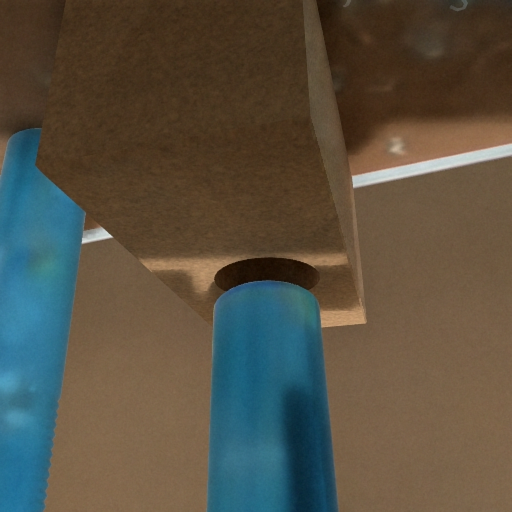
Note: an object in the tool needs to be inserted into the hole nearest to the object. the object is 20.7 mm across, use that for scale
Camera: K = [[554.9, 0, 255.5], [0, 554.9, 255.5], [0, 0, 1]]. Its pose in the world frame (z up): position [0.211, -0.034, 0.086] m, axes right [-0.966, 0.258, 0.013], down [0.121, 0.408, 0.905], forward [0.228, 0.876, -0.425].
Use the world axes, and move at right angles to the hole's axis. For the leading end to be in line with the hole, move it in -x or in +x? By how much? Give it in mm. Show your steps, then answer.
Move right ≈ 0.3 mm, along [-0.97, 0.23, 0.00]
Move away from the camera ≈ 0.3 mm, along [0.23, 0.97, 0.00]
x: 0.3 × -0.97 + 0.3 × 0.23 = -0.2 mm
So: -x, 0.2 mm
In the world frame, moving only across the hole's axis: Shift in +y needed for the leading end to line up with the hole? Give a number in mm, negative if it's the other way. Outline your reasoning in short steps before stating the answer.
Move right ≈ 0.3 mm, along [-0.97, 0.23, 0.00]
Move away from the camera ≈ 0.3 mm, along [0.23, 0.97, 0.00]
y: 0.3 × 0.23 + 0.3 × 0.97 = 0.4 mm
So: 0.4
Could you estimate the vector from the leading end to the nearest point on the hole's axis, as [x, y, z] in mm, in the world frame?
[-0.2, 0.4, 0.0]
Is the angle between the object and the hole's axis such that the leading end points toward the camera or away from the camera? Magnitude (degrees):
away, 11 deg
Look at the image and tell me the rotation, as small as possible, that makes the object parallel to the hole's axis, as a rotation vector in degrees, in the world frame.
[-11, 3, 0]
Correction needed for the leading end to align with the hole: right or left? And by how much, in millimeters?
right, 0.3 mm
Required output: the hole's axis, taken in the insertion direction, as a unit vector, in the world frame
[0.00, 0.00, -1.00]
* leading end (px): (266,308)
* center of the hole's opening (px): (267,279)
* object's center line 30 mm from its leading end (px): (271,465)
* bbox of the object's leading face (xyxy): [213, 279, 319, 333]
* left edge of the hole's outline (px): (214,280)
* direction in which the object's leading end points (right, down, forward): [-0.01, -0.81, 0.59]
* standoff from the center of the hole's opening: 6.2 mm
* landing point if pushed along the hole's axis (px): (265,279)
